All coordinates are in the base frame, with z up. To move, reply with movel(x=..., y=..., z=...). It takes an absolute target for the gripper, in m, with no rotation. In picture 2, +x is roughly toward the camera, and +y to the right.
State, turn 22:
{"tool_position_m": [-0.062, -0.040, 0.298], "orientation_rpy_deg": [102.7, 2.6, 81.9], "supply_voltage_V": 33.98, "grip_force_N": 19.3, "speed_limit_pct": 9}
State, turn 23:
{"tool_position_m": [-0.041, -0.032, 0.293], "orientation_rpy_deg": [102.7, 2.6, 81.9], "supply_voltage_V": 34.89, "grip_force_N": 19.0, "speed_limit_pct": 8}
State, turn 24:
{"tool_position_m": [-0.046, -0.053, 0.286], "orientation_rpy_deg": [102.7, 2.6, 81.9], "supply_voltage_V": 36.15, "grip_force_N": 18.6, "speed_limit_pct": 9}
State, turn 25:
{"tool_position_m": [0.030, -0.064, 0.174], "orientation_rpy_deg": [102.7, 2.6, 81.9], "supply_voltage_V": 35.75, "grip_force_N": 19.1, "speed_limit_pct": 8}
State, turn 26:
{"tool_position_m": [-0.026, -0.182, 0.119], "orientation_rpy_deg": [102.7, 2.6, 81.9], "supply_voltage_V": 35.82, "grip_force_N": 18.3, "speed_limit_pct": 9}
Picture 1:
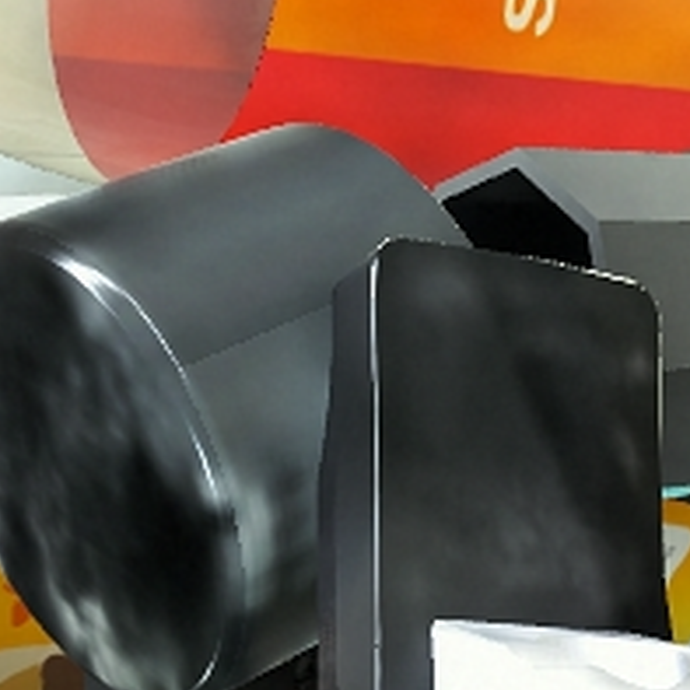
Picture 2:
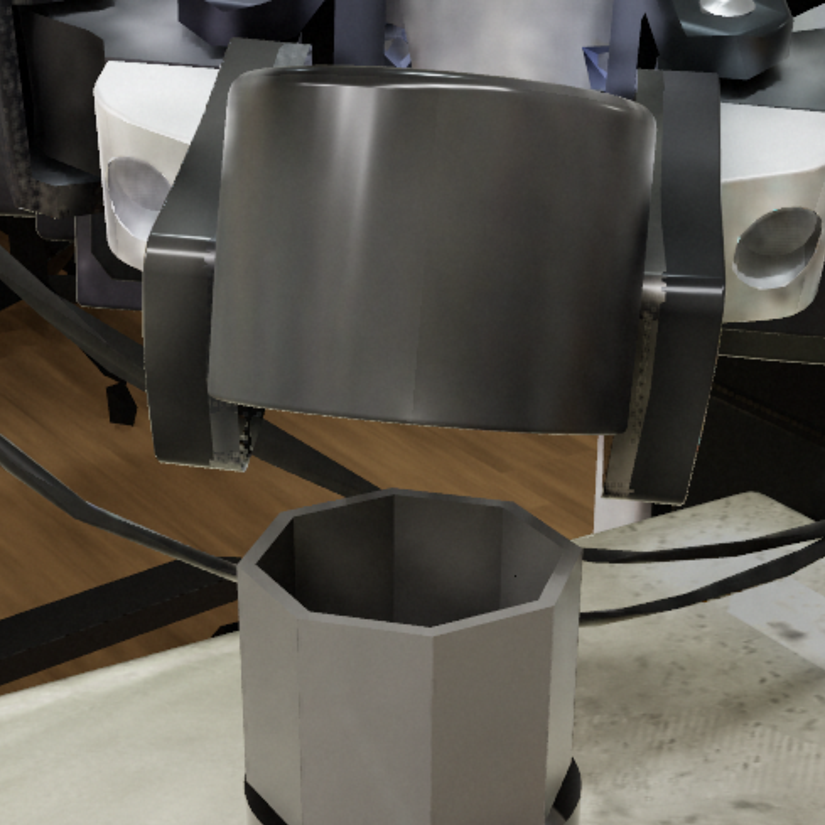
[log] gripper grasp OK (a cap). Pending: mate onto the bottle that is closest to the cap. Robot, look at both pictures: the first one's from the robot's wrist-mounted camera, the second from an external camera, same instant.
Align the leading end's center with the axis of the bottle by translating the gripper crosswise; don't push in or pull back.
movel(x=-0.026, y=-0.182, z=0.119)
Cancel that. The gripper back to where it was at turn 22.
movel(x=-0.062, y=-0.040, z=0.298)
